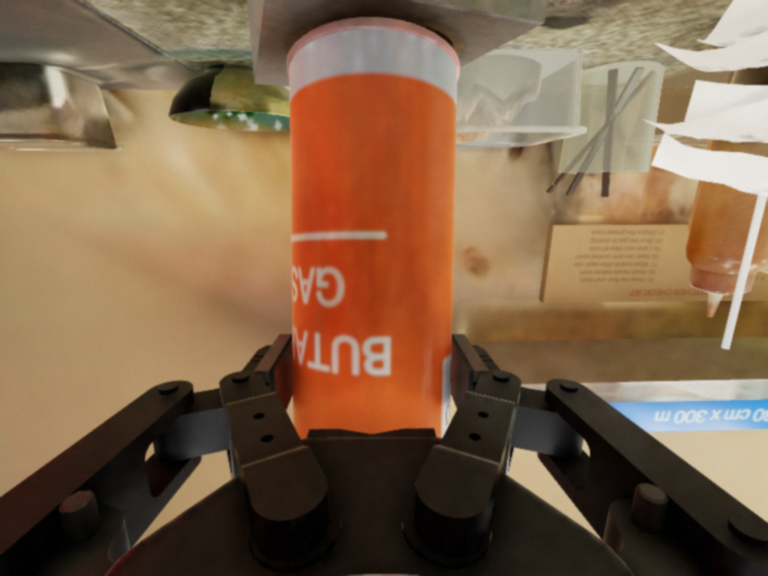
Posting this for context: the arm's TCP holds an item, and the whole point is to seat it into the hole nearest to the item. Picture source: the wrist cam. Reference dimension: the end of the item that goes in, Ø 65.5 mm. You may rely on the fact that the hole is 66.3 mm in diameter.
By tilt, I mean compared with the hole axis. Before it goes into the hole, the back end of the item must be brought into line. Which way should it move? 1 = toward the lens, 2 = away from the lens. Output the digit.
2
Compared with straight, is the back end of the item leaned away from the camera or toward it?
Toward the camera
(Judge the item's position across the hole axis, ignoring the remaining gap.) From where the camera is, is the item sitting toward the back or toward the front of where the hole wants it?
front
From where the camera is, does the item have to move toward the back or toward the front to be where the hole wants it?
back
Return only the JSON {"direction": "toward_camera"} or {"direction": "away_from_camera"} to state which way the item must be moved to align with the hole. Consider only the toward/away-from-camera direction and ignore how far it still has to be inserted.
{"direction": "away_from_camera"}
